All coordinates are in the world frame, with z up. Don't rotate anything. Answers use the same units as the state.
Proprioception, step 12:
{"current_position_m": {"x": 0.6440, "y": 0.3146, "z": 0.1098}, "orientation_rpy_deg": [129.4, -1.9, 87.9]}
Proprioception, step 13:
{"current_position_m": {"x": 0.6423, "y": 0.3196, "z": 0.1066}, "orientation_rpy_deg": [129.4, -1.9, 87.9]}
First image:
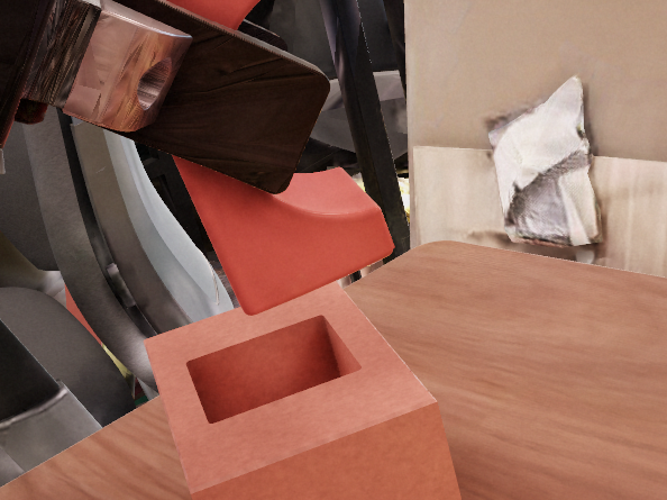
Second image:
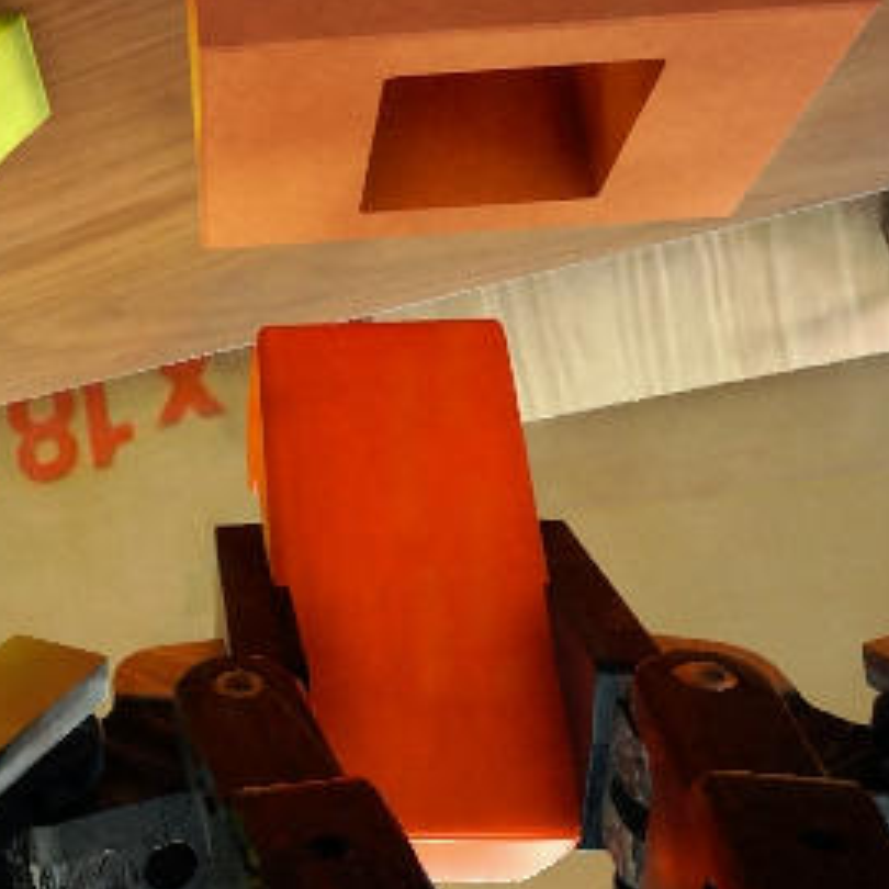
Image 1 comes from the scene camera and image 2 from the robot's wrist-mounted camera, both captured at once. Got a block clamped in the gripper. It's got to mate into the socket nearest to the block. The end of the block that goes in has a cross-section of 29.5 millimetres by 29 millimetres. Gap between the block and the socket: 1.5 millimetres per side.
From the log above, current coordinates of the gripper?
{"x": 0.6423, "y": 0.3196, "z": 0.1066}

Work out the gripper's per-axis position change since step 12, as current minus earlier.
{"x": -0.0017, "y": 0.0050, "z": -0.0032}

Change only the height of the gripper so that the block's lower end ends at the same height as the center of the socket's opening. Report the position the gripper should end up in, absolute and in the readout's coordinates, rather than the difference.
{"x": 0.6423, "y": 0.3196, "z": 0.0804}

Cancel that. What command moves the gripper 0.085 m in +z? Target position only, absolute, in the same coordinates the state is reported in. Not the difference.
{"x": 0.6423, "y": 0.3196, "z": 0.1916}
